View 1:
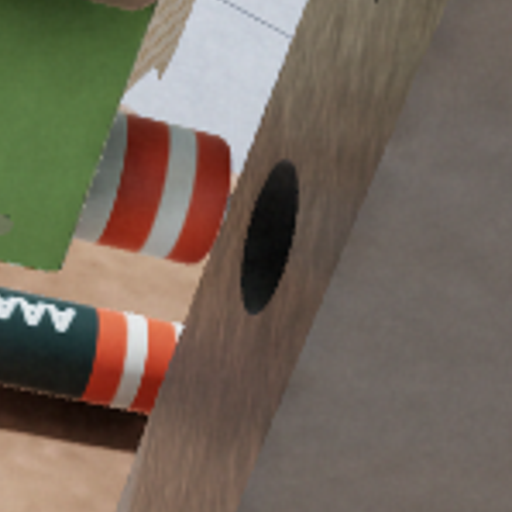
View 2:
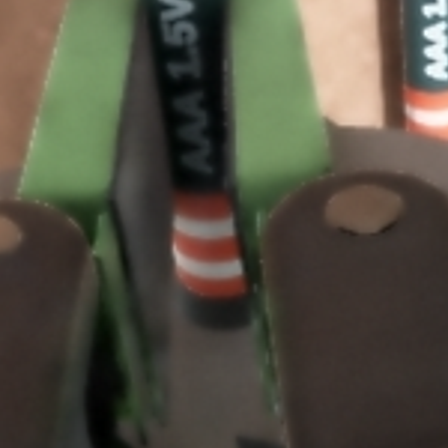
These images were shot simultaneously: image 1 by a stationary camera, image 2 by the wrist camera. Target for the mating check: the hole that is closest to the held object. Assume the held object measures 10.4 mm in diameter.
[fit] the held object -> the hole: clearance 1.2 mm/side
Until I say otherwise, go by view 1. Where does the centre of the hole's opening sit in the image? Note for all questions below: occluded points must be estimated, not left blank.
x=268, y=236

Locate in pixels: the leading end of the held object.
x=224, y=205

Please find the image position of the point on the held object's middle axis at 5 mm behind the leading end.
x=164, y=190

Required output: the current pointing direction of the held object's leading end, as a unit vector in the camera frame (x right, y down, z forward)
[0.89, 0.22, 0.40]

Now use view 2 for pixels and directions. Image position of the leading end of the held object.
x=225, y=276

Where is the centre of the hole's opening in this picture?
x=228, y=294

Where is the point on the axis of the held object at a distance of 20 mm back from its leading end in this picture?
x=205, y=129

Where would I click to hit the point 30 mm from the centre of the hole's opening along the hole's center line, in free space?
x=199, y=74

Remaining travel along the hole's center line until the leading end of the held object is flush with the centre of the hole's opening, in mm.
4.4 mm

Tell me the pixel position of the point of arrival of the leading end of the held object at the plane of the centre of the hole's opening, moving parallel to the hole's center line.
x=229, y=305

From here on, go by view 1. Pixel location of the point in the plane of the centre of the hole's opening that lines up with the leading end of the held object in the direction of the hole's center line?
x=277, y=217

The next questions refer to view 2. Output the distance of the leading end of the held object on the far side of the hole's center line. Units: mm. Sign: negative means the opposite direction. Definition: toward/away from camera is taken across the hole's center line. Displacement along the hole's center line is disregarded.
-2.0

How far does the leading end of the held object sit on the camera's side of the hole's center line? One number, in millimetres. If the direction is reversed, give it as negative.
2.0

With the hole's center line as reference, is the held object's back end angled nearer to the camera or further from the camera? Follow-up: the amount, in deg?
0°

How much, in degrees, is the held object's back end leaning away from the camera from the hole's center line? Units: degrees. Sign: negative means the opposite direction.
0
